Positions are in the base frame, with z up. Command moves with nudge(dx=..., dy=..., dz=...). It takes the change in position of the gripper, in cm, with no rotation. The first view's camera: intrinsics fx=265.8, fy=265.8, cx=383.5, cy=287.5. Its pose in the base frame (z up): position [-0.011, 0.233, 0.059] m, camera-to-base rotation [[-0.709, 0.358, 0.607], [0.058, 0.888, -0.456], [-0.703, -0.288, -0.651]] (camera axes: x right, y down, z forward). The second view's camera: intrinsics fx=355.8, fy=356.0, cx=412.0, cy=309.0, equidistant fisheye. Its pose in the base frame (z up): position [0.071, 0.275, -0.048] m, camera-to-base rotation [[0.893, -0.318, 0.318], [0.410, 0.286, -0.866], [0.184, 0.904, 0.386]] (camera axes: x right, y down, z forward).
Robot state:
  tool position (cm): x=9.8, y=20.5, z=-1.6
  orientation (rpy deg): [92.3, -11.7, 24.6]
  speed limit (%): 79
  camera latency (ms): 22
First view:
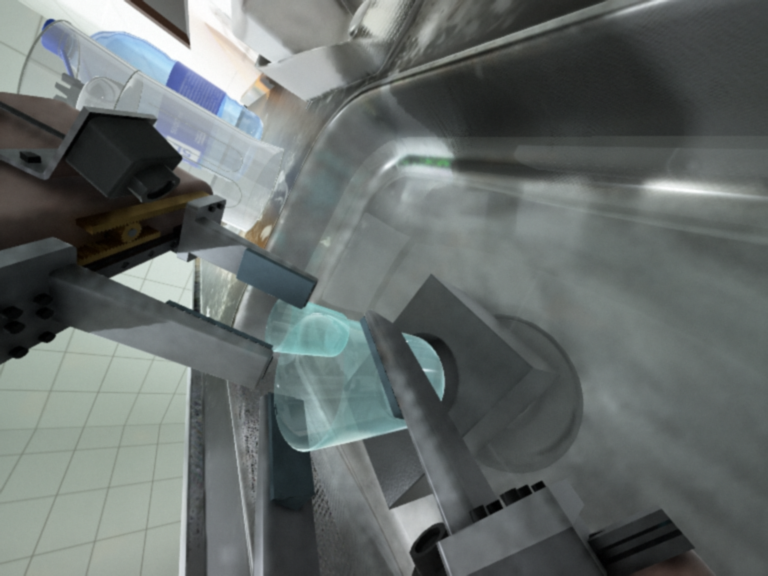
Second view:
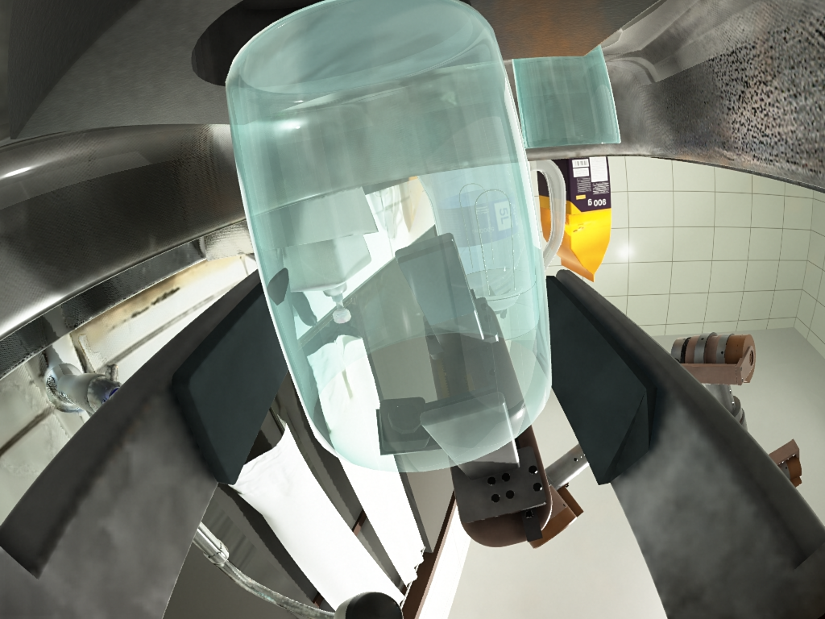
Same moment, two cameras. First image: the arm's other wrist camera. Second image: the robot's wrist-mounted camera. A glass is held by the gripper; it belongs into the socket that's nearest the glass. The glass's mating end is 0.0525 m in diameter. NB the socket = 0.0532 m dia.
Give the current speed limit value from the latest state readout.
79%

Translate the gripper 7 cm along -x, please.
nudge(dx=-7.0, dy=0.0, dz=0.0)

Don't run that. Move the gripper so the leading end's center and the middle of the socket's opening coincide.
nudge(dx=-0.4, dy=-0.1, dz=-0.4)
